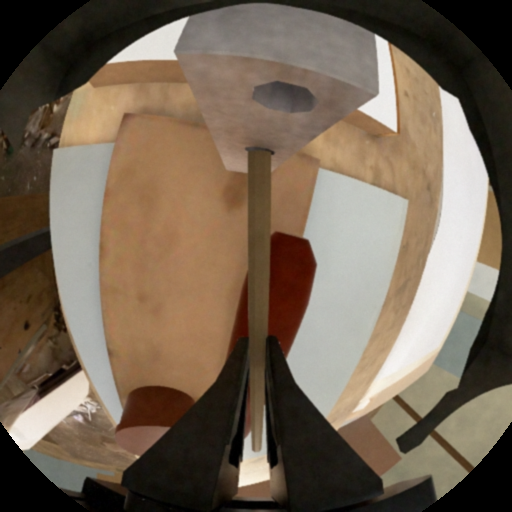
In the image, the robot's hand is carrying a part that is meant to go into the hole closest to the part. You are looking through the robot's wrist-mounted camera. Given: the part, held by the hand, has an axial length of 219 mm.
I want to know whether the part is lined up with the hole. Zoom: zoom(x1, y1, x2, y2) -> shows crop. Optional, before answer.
zoom(210, 100, 330, 220)
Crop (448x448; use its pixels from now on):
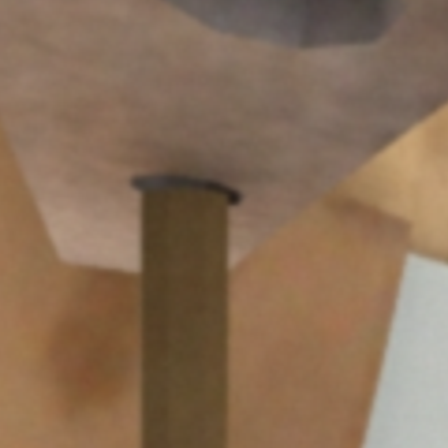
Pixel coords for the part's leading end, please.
[183, 197]
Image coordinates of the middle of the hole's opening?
[186, 190]
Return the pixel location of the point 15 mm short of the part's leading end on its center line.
[183, 342]
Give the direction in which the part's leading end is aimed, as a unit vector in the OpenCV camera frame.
[0.00, -0.96, -0.28]
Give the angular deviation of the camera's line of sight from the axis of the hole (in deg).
76°
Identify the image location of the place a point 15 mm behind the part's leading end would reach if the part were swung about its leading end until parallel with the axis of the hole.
[160, 341]
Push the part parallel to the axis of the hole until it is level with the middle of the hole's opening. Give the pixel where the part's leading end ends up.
[187, 174]
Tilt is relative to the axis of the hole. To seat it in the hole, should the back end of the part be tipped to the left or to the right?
left
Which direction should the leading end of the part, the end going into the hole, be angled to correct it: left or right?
right
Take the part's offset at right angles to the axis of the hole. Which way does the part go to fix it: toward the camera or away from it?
Away from the camera, 7 mm.
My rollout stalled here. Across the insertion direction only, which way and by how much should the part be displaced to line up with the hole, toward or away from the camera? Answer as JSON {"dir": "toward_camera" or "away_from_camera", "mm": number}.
{"dir": "away_from_camera", "mm": 7}
